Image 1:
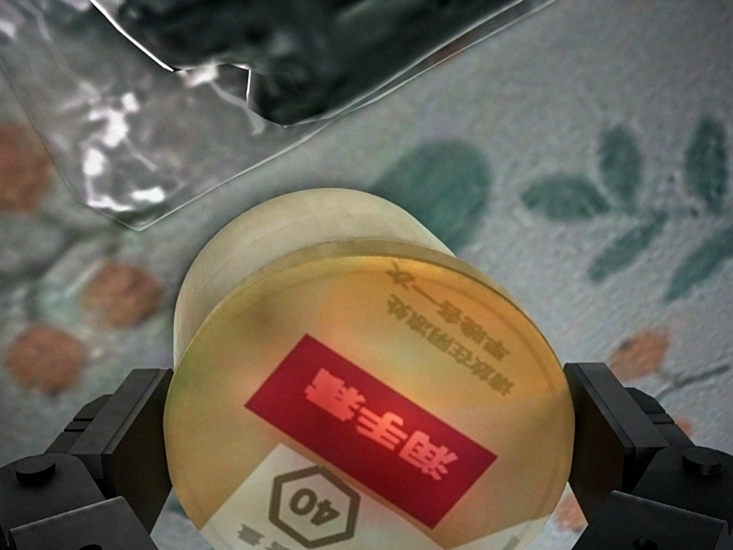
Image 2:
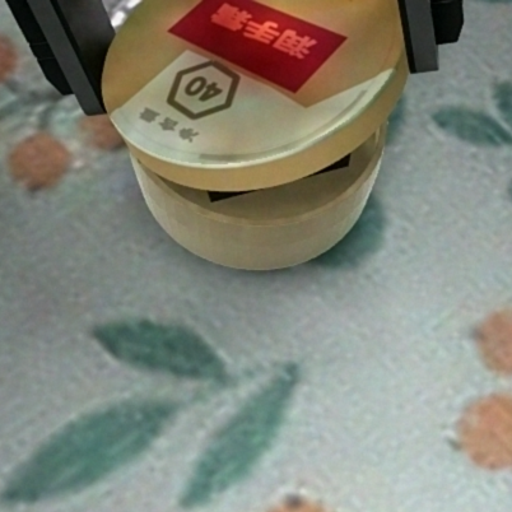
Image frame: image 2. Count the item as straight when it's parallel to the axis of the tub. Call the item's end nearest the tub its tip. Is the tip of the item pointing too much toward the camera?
Yes
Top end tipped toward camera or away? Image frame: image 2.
away
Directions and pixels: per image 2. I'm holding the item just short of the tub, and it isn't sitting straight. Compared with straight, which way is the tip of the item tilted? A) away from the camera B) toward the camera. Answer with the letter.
B
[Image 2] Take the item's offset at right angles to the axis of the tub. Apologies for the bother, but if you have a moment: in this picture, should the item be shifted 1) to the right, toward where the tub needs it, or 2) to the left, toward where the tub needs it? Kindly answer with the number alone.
2
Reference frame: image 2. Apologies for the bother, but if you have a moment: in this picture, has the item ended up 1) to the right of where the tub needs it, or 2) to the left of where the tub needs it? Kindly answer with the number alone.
1
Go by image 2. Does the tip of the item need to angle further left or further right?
Further left
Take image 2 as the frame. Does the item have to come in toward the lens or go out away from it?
in
